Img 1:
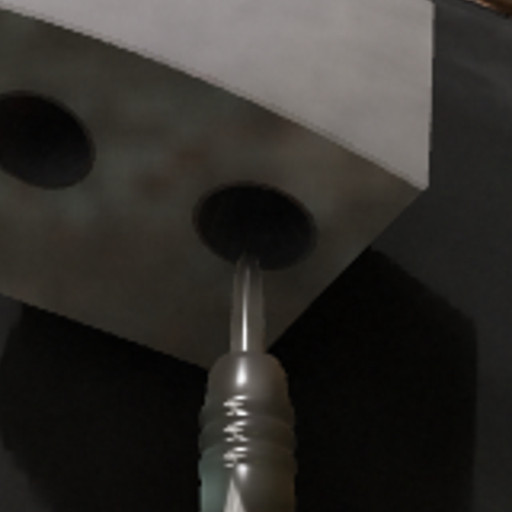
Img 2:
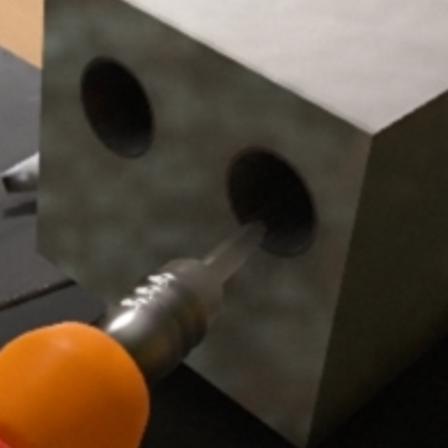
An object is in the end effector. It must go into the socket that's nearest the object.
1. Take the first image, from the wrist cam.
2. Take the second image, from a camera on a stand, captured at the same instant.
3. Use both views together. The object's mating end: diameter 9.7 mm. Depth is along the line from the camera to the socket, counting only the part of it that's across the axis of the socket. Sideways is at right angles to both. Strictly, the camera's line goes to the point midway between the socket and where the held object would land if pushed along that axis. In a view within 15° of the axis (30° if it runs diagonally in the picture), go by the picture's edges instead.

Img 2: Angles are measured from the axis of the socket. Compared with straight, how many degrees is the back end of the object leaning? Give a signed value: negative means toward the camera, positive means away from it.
-9°
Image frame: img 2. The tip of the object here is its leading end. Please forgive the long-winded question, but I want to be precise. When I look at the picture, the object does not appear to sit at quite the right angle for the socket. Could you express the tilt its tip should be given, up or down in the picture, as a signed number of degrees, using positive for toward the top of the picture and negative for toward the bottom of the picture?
-7°
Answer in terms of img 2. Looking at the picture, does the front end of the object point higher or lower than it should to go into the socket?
higher
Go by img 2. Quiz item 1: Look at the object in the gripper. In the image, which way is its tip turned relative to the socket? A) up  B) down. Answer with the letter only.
A
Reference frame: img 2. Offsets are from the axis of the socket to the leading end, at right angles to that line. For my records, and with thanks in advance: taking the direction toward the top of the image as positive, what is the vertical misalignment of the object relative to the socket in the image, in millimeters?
-1.8 mm
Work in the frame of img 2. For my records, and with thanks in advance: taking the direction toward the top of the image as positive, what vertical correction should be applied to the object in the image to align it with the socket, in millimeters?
+1.8 mm
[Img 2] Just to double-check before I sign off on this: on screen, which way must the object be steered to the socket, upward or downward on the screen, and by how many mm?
Upward, 1.8 mm
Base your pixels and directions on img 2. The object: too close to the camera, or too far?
Too far
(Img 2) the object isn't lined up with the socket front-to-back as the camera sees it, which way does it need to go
forward, toward the camera
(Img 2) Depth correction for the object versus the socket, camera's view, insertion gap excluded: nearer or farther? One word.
nearer
